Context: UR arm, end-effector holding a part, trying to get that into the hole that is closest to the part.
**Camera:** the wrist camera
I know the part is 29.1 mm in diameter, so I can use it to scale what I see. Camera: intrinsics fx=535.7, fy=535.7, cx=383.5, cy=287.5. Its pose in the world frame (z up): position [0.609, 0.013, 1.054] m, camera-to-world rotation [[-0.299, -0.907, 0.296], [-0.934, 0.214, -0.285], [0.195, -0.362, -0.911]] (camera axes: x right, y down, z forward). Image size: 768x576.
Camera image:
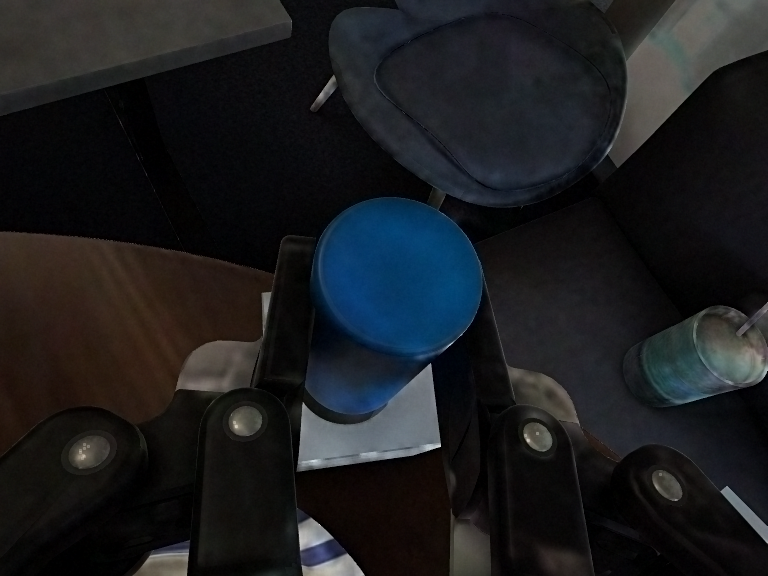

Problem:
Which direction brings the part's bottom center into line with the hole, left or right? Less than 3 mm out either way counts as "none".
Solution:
none

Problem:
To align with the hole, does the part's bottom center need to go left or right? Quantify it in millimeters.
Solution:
1.3 mm right

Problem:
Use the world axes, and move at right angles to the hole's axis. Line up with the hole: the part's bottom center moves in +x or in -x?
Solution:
+x

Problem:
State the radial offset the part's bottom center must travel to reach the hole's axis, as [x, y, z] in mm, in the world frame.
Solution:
[1.6, -1.9, 0.0]

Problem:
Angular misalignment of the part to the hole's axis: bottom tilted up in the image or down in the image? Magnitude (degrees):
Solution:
1° down

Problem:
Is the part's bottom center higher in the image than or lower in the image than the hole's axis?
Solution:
lower

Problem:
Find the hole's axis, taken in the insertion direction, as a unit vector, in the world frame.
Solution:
[0.00, 0.00, -1.00]

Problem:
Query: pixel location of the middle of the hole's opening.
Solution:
(346, 370)

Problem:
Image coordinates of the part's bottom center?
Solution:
(351, 360)

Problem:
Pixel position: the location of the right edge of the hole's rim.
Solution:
(397, 372)

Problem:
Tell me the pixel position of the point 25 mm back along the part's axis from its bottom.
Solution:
(367, 332)

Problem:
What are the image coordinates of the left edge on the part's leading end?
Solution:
(296, 357)

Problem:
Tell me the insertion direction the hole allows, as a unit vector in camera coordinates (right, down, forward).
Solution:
[-0.20, 0.36, 0.91]

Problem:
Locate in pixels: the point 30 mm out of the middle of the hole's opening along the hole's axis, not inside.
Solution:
(361, 344)

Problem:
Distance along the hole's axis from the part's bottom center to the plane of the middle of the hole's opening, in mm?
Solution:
Hard to tell when looking along the axis: about 16 to 33 mm. A side view would settle it.

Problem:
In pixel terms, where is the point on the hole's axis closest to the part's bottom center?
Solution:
(356, 352)

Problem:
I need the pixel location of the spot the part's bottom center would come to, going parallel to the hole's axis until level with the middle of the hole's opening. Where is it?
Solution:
(341, 377)
